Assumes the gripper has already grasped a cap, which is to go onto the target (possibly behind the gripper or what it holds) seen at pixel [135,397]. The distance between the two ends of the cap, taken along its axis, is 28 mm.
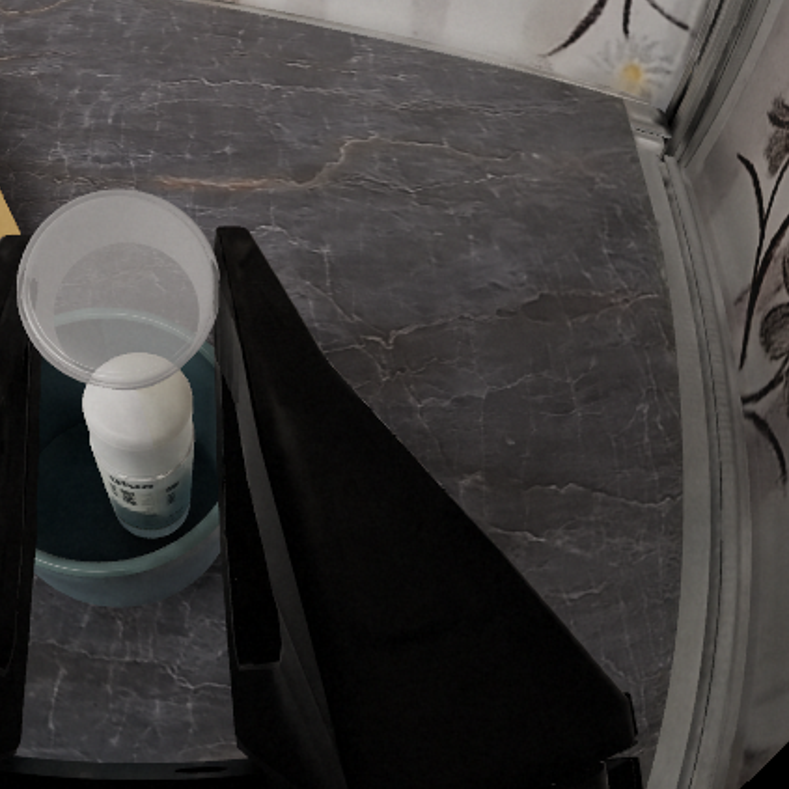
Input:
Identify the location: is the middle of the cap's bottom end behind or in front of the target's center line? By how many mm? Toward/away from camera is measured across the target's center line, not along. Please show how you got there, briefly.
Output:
Leading end at (126, 313), target at (135, 397)
Gap along the axis ≈ 31.9 mm
Pushed straight on, it lands at (136, 395)
Its miss has a component of 1.6 px away from the viewer
Scale that way ≈ 4.29 px/mm
Offset = 1.6 / 4.29 = 0.4 mm
So: 0.4 mm behind
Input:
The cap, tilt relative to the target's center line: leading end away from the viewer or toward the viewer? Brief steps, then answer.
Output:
Leading end at (126, 313)
20 mm back along its center line: (120, 294)
If it were straight, that would be at (116, 235)
The difference has a component of 49.9 px toward the viewer
At about 5.77 px/mm, that's 49.9 / 5.77 = 8.6 mm
Its rear end leans asin(8.6 / 20) = 25° that way, so its leading end points away from the viewer
So: away
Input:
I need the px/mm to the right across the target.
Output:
4.9
